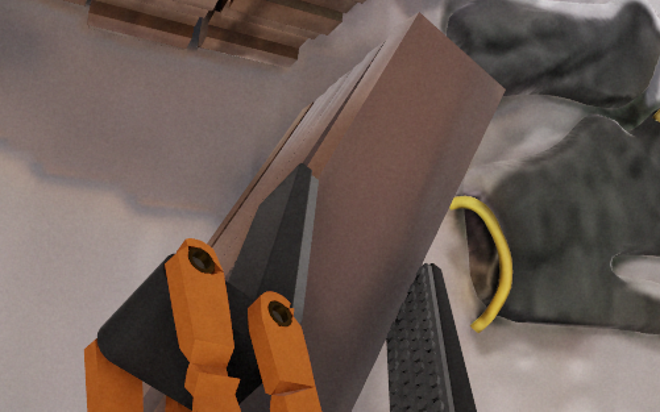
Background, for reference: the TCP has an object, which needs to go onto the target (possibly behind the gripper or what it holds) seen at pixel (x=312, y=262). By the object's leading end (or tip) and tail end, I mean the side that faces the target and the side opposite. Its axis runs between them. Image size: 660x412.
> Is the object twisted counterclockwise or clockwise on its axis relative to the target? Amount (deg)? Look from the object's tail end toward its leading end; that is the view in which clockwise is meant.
1° counterclockwise

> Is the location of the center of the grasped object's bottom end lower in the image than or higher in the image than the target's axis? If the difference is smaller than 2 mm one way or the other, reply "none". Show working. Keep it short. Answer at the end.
Leading end at [326, 260], target at [312, 262]
Gap along the axis ≈ 14.4 mm
Pushed straight on, it lands at [312, 261]
Its miss has a component of 0.8 px up in the image
Scale that way ≈ 2.99 px/mm
Offset = 0.8 / 2.99 = 0.3 mm
Answer: none

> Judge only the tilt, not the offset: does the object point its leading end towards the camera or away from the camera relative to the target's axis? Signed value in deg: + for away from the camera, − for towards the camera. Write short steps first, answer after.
If it were straight, the object would be seen about 20° from end-on
It's seen about 26° from end-on
Its tail end leans 26 - 20 = 6° away from the camera, so its leading end points towards the camera
Answer: -6

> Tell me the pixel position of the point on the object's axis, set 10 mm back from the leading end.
[340, 260]

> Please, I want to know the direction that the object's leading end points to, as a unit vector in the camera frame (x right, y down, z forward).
[-0.49, 0.23, 0.84]

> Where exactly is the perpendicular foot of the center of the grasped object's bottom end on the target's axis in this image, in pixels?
[327, 261]
